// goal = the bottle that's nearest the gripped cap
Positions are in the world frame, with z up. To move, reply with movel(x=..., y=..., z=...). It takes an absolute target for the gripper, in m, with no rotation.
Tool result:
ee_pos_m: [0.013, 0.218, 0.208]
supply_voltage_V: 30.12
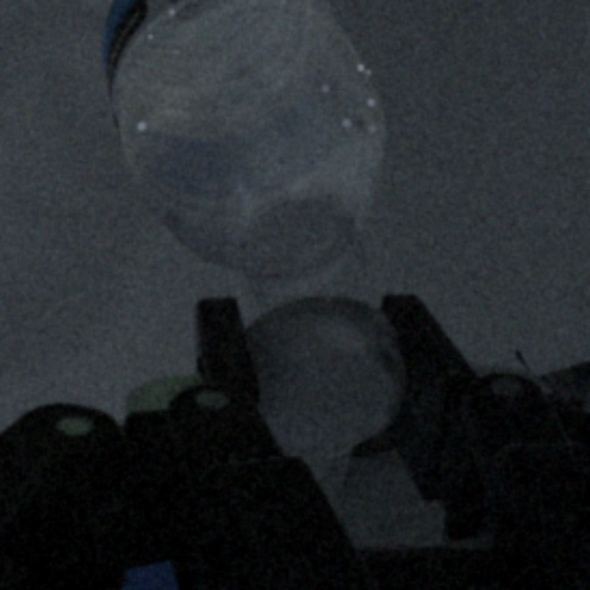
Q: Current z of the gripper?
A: 0.208 m
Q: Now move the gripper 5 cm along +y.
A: movel(x=0.013, y=0.268, z=0.208)
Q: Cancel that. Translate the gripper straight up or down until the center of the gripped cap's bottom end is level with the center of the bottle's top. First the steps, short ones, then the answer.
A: Now at [0.013, 0.218, 0.208]
Move by [0.000, 0.000, -0.020]
x: 0.013 + 0.000 = 0.013
y: 0.218 + 0.000 = 0.218
z: 0.208 - 0.020 = 0.188
Answer: movel(x=0.013, y=0.218, z=0.188)
